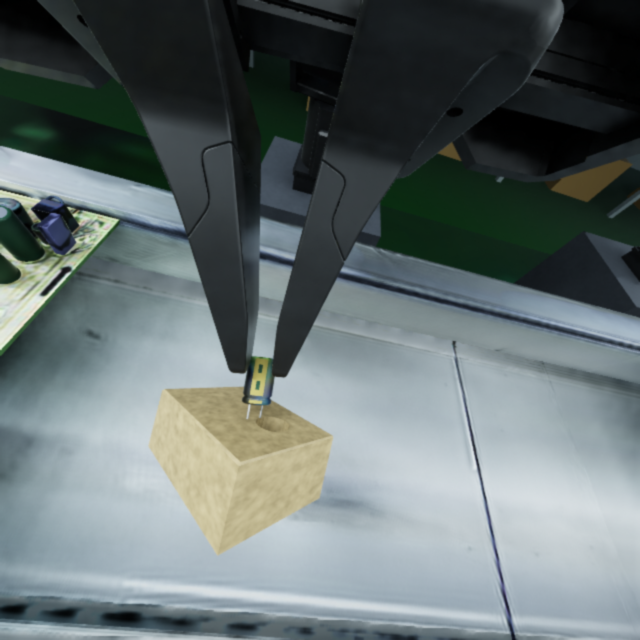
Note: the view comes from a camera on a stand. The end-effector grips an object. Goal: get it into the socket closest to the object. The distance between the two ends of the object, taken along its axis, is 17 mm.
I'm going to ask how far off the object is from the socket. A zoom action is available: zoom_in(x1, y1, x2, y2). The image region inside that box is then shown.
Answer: zoom_in(190, 300, 340, 450)
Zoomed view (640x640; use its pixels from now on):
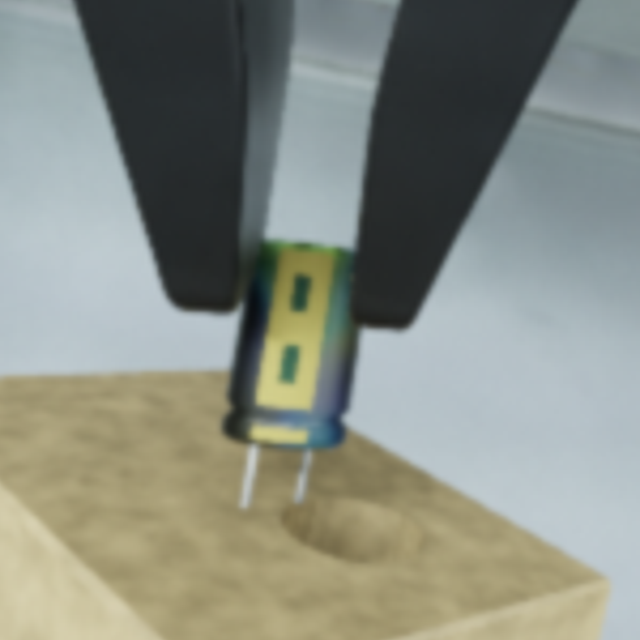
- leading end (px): x=272, y=506

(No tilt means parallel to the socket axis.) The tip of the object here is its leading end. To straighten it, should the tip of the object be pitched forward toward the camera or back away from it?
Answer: The tip should be pitched back away from the camera.

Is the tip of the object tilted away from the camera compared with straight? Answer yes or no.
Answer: no
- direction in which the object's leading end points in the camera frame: [-0.11, 0.97, -0.22]
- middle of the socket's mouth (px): x=354, y=528
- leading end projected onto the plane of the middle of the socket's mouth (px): x=270, y=513
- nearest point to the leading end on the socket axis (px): x=356, y=521
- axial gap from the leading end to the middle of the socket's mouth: 0 mm

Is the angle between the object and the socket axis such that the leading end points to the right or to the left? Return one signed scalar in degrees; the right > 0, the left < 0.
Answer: 5.1
